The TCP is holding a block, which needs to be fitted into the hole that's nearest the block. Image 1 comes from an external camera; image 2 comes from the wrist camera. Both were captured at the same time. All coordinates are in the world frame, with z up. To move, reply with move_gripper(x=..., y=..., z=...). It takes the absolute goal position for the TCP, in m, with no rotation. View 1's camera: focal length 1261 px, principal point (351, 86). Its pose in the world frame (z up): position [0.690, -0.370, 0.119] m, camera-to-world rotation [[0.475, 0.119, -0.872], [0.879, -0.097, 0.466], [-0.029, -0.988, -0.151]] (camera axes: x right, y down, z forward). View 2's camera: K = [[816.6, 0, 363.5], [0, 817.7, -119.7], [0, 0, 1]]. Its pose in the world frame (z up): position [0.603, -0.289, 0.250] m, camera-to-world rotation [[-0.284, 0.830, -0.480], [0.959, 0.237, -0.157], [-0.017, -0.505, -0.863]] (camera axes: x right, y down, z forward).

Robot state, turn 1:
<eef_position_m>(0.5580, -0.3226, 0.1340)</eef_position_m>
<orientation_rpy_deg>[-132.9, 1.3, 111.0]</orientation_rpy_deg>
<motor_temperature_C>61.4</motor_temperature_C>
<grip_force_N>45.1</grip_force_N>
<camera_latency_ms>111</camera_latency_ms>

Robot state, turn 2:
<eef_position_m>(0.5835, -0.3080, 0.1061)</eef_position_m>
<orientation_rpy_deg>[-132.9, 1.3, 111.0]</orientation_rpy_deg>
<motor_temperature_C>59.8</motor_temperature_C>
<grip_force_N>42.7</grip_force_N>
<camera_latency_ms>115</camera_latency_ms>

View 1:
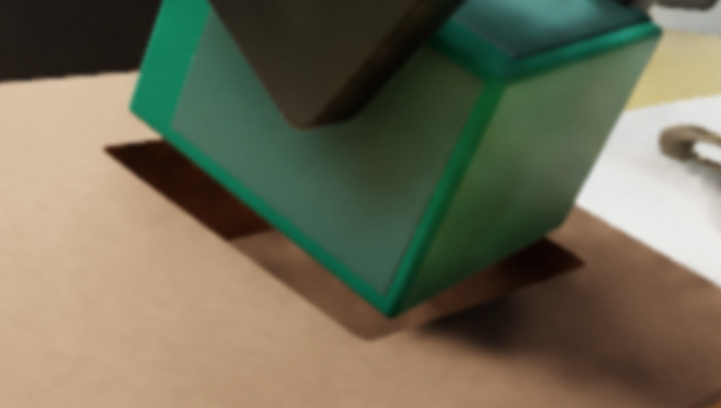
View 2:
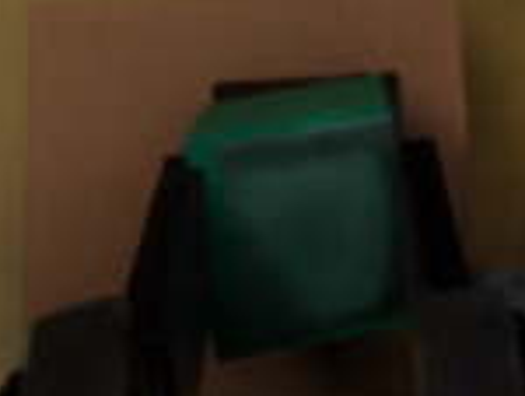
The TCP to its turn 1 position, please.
move_gripper(x=0.5580, y=-0.3226, z=0.1340)
